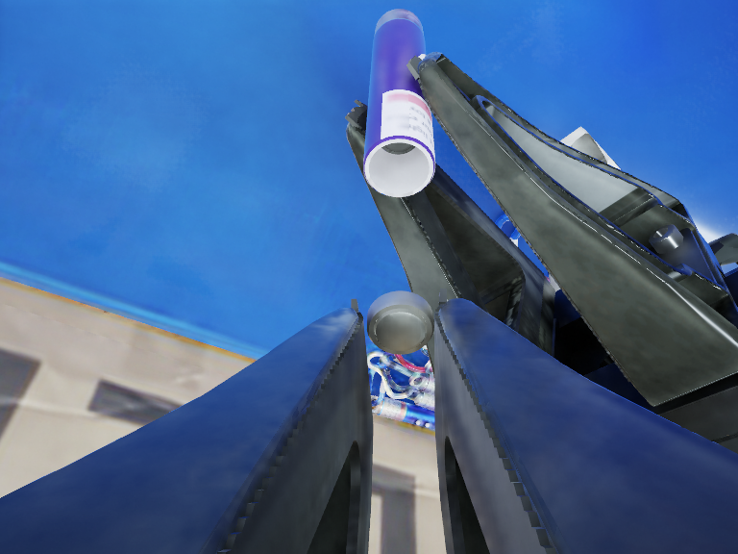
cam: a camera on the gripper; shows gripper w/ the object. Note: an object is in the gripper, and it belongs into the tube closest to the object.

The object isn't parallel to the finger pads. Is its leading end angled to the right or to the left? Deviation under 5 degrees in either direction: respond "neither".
neither
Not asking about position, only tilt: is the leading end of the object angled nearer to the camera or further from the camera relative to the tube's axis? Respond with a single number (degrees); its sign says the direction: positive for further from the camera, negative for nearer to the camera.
10.9
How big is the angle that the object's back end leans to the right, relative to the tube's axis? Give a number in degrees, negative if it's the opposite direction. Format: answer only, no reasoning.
0.4
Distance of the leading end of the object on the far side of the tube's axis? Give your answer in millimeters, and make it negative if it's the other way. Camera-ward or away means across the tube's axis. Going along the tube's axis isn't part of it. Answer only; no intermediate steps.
0.3
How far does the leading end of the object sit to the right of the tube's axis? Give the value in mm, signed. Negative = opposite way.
-0.3
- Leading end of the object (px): (400, 316)
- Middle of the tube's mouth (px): (398, 168)
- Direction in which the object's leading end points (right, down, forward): [0.03, -0.54, 0.84]
